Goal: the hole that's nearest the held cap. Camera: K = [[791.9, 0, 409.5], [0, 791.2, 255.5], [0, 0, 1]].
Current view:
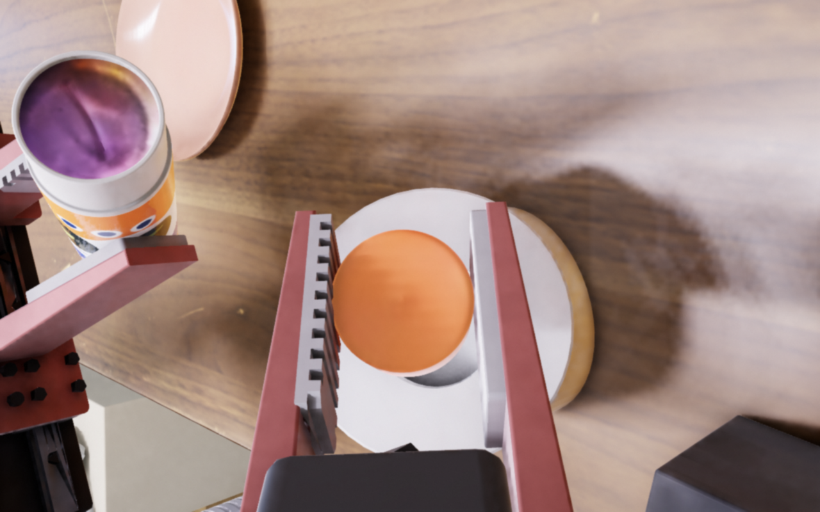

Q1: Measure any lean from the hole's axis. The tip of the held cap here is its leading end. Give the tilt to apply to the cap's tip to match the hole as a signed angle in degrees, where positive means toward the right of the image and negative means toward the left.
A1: +2°

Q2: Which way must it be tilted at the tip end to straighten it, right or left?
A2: right

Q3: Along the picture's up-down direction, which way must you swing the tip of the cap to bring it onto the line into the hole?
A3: Upward

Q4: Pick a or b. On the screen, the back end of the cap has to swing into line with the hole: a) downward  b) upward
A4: a

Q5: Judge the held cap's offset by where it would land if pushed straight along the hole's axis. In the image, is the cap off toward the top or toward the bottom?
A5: Top

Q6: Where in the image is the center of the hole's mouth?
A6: x=433, y=323

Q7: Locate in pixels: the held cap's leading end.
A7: x=407, y=312

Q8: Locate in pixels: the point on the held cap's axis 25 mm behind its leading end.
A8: x=401, y=299

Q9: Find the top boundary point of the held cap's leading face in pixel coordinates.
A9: x=407, y=249

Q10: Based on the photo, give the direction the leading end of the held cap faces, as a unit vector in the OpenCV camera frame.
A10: [0.04, 0.17, 0.98]

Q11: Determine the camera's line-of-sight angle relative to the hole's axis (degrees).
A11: 3°

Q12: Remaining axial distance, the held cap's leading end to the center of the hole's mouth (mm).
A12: Can't tell exactly when looking along the axis: about 21 to 42 mm. A look from the side would help.

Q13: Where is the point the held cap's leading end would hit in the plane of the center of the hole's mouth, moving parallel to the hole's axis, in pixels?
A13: x=415, y=319
